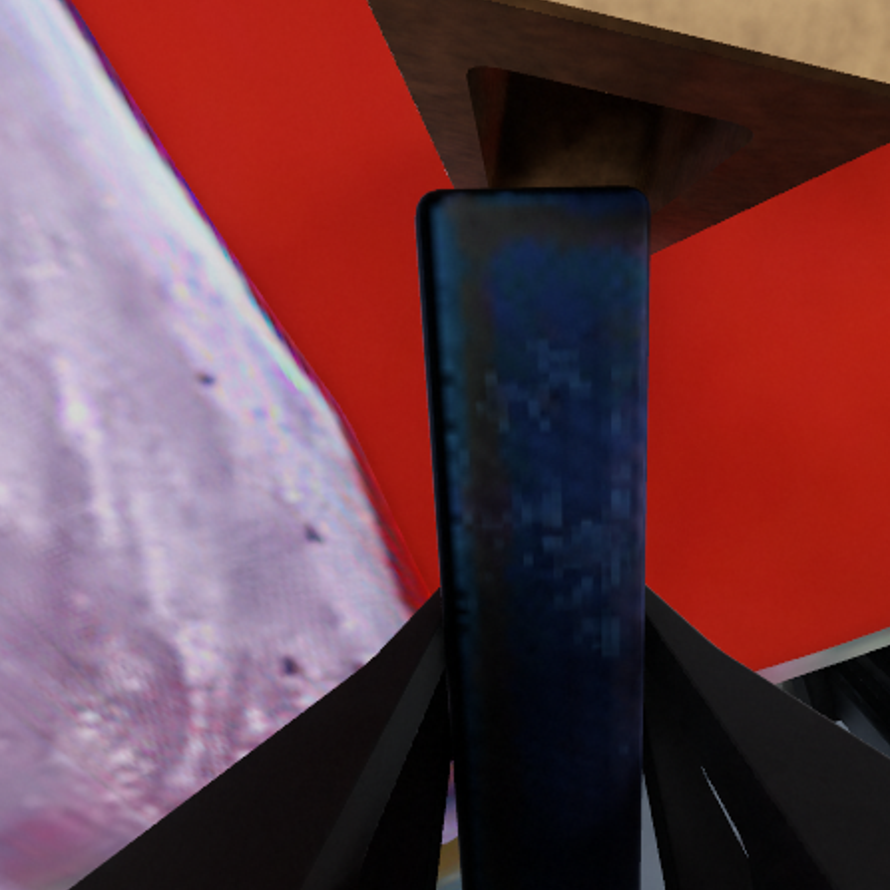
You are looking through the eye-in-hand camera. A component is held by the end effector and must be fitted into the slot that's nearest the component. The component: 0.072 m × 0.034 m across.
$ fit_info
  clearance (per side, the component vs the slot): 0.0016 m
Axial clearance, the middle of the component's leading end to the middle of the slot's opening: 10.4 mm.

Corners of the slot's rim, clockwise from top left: (463, 59), (765, 129), (634, 228), (490, 198)

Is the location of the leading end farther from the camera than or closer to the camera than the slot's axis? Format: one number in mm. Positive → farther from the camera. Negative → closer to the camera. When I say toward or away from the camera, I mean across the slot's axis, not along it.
5.7

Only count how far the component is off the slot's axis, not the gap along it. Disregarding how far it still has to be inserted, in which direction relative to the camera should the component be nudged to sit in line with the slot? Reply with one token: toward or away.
toward

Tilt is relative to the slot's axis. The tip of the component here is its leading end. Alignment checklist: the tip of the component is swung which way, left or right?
left

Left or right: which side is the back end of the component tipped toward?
Right

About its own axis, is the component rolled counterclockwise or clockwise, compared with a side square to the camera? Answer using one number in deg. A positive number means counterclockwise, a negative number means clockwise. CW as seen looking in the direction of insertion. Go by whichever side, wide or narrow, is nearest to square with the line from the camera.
-2
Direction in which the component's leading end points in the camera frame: [-0.03, -0.98, -0.21]
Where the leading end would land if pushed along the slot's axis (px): (536, 174)
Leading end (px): (527, 230)
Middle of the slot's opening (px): (581, 175)

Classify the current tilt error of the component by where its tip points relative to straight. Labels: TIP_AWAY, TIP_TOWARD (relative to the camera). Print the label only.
TIP_AWAY

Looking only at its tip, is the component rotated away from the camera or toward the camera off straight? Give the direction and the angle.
Away from the camera, 2°
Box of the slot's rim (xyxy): [463, 59, 765, 228]
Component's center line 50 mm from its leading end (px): (534, 474)
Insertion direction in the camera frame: [0.18, -0.95, -0.23]
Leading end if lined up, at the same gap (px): (569, 234)
